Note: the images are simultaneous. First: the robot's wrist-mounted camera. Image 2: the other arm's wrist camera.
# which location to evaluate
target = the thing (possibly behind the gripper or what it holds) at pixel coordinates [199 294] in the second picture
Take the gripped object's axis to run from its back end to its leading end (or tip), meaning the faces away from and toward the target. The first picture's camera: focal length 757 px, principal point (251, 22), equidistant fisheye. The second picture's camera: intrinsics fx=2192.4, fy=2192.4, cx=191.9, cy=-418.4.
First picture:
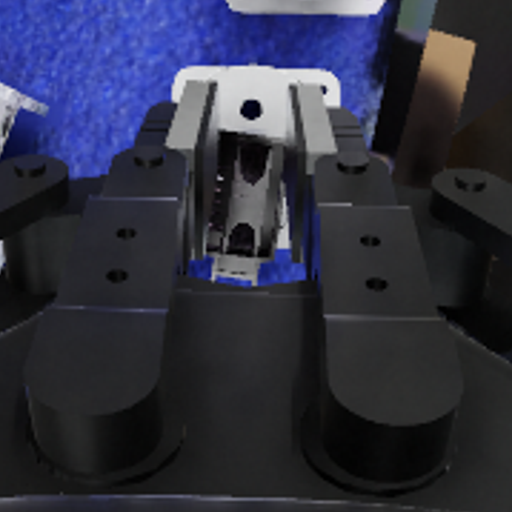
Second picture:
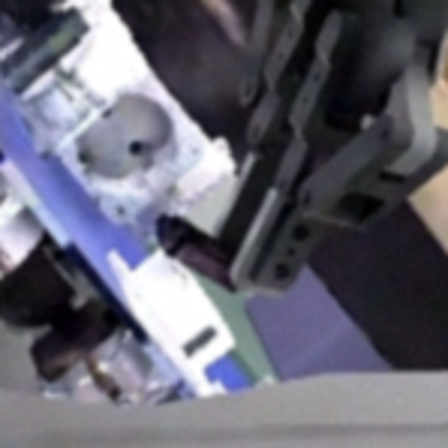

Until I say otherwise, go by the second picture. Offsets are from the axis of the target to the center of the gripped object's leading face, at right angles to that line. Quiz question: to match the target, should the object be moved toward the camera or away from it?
Away from it
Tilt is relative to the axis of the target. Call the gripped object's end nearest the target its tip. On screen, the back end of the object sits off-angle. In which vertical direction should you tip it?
Down
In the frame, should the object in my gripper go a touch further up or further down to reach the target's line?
down
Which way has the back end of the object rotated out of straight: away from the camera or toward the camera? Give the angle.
Toward the camera, 14°
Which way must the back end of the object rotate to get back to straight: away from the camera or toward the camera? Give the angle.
Away from the camera, 14°
